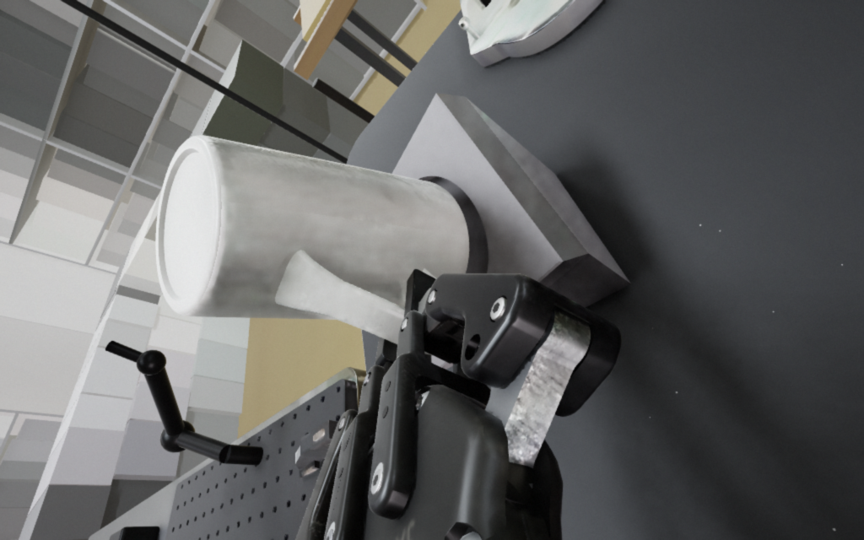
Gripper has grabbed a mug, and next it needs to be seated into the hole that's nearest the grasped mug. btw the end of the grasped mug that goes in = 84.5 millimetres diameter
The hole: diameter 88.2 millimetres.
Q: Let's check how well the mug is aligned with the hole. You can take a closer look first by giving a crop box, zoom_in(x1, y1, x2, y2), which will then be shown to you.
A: zoom_in(70, 0, 550, 480)
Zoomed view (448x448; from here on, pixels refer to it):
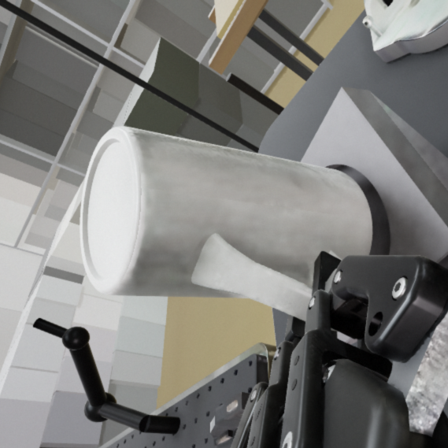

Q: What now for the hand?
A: Tilt the mug's back end 12 deg toward the bottom of the picture and 8 deg away from the viewer, pivoting on its leading end. Then slide it straight in.

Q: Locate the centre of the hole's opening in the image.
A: (339, 230)

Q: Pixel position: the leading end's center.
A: (321, 234)

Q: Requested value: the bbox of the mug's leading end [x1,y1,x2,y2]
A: [279, 169, 373, 299]

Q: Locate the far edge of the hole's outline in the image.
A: (301, 238)

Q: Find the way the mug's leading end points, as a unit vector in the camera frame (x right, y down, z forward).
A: [0.67, 0.05, 0.74]

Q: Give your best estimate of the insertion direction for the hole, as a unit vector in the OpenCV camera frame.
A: [0.74, -0.18, 0.65]

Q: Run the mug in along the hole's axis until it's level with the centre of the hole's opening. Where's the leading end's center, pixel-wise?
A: (340, 230)

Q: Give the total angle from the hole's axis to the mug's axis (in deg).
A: 14 deg

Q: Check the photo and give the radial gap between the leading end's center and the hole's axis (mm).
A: 0.3 mm
